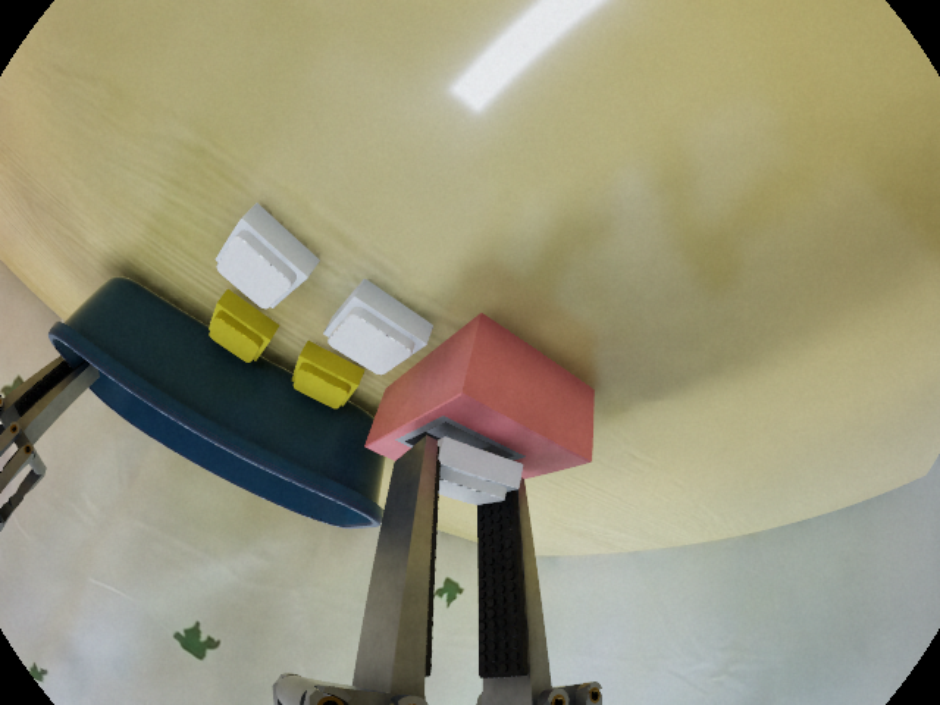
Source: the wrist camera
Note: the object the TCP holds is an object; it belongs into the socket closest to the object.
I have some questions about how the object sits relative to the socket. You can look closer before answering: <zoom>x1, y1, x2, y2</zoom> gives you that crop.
<zoom>330, 330, 580, 580</zoom>
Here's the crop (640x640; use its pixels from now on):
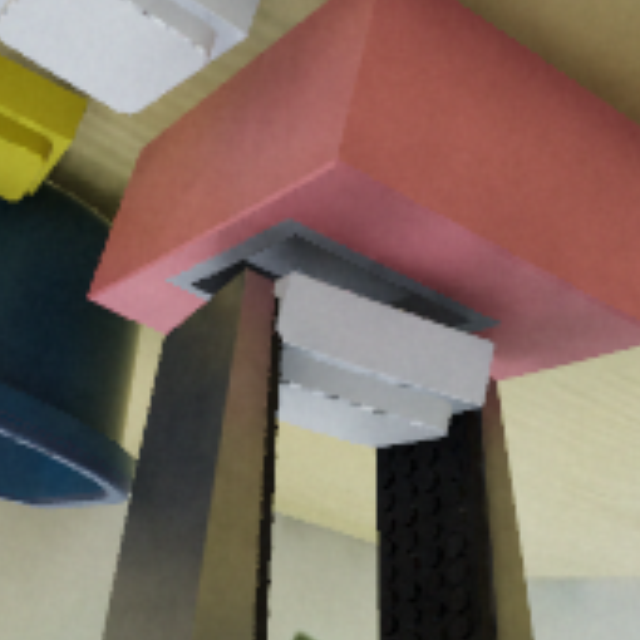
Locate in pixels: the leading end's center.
[351, 328]
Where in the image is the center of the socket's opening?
[326, 303]
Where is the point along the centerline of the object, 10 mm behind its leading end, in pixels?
[335, 392]
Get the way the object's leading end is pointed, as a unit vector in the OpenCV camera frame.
[0.22, -0.82, 0.53]
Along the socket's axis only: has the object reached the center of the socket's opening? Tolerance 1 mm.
No
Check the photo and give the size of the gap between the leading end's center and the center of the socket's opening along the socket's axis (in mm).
5 mm
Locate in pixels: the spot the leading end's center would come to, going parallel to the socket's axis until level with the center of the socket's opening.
[357, 300]
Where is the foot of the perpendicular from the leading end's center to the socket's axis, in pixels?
[319, 331]
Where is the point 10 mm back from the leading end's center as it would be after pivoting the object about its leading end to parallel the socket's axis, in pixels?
[337, 391]
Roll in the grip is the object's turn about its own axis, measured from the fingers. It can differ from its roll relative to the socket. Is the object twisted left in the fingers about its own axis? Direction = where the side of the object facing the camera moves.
Yes
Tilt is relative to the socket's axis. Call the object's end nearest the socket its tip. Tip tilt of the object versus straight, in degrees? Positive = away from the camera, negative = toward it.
-4°
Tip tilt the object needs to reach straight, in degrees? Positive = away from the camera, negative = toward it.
+4°
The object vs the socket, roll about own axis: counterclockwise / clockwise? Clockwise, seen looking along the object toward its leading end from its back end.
Counterclockwise
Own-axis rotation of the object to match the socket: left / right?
Right
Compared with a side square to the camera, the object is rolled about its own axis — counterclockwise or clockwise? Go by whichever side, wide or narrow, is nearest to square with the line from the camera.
Clockwise
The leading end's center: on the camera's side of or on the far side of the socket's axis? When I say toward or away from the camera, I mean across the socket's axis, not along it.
Camera's side
